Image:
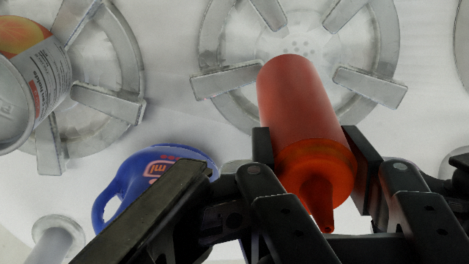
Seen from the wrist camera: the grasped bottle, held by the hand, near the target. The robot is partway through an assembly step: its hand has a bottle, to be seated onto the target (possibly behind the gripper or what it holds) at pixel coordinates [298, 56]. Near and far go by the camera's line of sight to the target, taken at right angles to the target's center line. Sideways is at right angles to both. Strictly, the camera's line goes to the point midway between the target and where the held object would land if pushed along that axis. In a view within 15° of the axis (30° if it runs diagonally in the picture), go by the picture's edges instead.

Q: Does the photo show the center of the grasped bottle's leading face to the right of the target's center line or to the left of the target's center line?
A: left
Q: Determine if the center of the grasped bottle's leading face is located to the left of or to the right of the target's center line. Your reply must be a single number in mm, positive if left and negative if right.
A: 12.9
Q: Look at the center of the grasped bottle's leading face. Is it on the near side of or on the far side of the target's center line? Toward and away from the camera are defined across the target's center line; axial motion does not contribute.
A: far side
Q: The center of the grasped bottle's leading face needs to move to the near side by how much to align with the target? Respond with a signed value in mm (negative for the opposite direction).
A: 1.1
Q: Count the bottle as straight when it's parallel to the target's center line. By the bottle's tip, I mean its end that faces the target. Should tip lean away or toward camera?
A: away
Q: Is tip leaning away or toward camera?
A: toward
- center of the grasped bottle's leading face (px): (286, 82)
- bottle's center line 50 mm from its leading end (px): (299, 128)
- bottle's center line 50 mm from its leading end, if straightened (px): (298, 114)
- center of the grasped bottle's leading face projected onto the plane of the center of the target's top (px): (281, 66)
